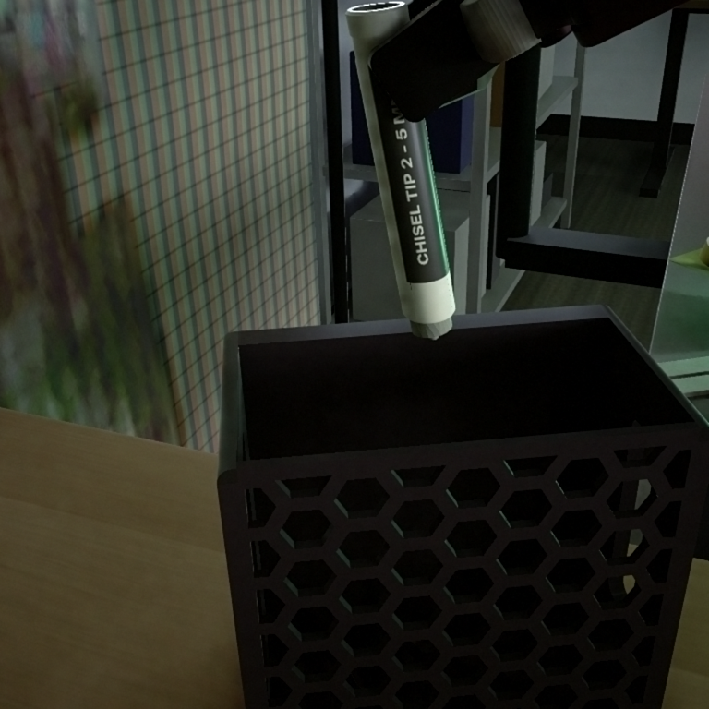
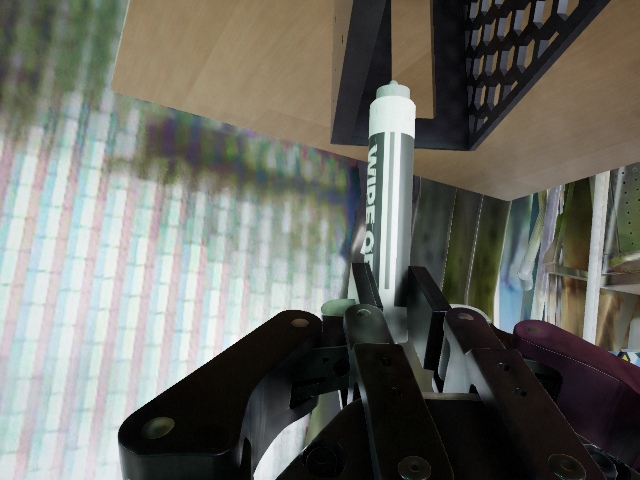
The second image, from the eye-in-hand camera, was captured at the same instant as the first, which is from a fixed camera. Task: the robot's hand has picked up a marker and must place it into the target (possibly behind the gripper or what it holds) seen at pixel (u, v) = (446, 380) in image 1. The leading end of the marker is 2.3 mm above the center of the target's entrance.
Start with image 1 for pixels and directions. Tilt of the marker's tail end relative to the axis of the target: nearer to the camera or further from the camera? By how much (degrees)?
nearer, 1 deg
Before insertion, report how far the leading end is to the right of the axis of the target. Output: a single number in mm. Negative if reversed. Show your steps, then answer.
Leading end at [433, 339], target at [446, 380]
Gap along the axis ≈ 2.3 mm
Pushed straight in, it lands at [433, 345]
Its miss has a component of 13.6 px to the left
Scale that way ≈ 3.22 px/mm
Offset = 13.6 / 3.22 = 4.2 mm
=> -4.2
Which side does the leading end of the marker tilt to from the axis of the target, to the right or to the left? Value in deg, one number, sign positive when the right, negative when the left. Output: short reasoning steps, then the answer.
Leading end at [433, 339]
50 mm back along its center line: [409, 191]
If it were straight, that would be at [436, 188]
The difference has a component of 26.8 px to the left
At about 3.41 px/mm, that's 26.8 / 3.41 = 7.9 mm
Its tail end leans asin(7.9 / 50) = 9° that way, so its leading end points to the right
=> 9
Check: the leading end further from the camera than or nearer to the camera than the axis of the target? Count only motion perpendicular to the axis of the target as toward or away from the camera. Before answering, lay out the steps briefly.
Image 1: leading end at [433, 339], target at [446, 380]
Image 2: leading end at [393, 80], target at [448, 78]
Let g be the gap along the axis, d the offset away from image 1's camera, and s the offset to the right in image 1
s ≈ -4.2 mm
In image 1 it looks 13.0 mm out along the axis: 0.86 g + 0.51 d = 13.0
In image 2 it looks -20.7 mm across the axis (right is positive): -0.85 d + 0.52 s = -20.7
Solving: g = 2.2 mm, d = 21.8 mm
=> further
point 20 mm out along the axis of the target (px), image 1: [448, 320]
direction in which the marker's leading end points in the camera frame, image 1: [0.19, 0.86, 0.48]
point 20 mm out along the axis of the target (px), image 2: [449, 124]
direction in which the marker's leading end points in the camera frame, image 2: [0.05, -1.00, 0.08]
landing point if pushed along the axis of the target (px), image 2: [393, 75]
